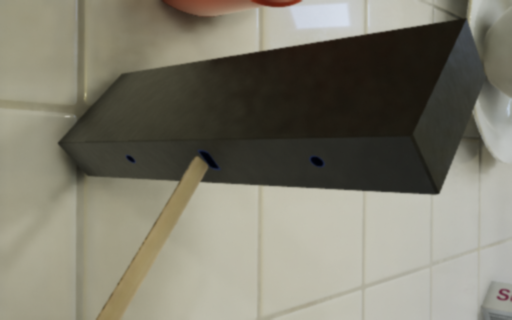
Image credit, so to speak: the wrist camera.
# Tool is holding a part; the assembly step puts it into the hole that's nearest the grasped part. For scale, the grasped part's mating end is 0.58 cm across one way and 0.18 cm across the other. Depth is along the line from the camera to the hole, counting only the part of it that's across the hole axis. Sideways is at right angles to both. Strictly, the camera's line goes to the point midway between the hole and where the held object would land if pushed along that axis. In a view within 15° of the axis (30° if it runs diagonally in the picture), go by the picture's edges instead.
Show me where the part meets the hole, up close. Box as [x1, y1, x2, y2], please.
[110, 110, 250, 250]
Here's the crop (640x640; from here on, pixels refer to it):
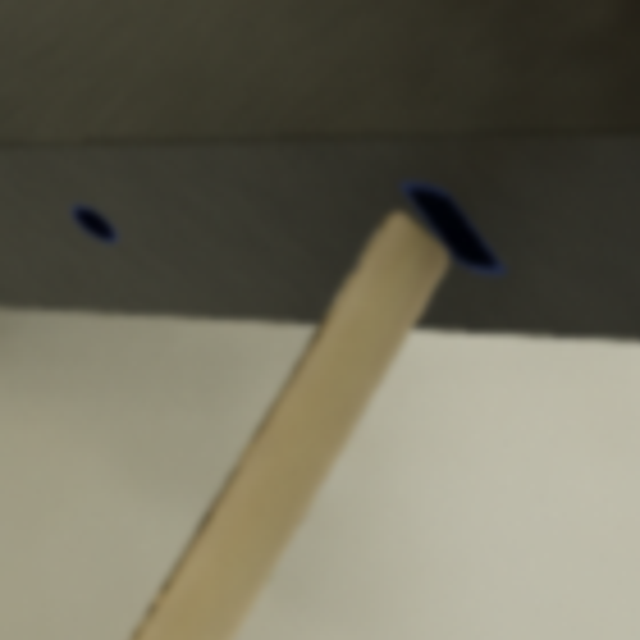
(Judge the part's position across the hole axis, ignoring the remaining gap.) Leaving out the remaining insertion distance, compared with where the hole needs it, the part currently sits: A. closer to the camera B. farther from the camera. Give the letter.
A
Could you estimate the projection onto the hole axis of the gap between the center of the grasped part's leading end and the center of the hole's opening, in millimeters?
2.6 mm
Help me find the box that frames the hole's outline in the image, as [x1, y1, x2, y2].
[409, 189, 497, 267]
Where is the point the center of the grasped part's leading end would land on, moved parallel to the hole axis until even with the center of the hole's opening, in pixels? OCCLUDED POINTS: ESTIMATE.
[440, 206]
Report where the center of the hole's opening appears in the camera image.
[453, 228]
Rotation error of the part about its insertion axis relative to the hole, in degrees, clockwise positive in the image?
-20
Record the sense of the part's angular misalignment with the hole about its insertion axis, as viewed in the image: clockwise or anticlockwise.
anticlockwise
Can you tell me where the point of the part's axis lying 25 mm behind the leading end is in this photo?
[235, 528]
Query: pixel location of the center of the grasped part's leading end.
[420, 234]
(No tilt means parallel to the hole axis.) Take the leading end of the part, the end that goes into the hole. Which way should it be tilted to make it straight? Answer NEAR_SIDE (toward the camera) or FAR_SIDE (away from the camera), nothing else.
NEAR_SIDE
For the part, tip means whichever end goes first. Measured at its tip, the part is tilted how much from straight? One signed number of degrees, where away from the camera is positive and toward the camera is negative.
+5°
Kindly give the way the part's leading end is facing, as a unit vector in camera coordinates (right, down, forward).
[0.39, -0.71, 0.58]
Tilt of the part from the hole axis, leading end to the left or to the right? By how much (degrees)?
left, 3°
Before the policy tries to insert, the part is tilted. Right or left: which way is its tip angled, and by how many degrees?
Left, 3 degrees
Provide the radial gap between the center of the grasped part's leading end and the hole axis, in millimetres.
2.2 mm
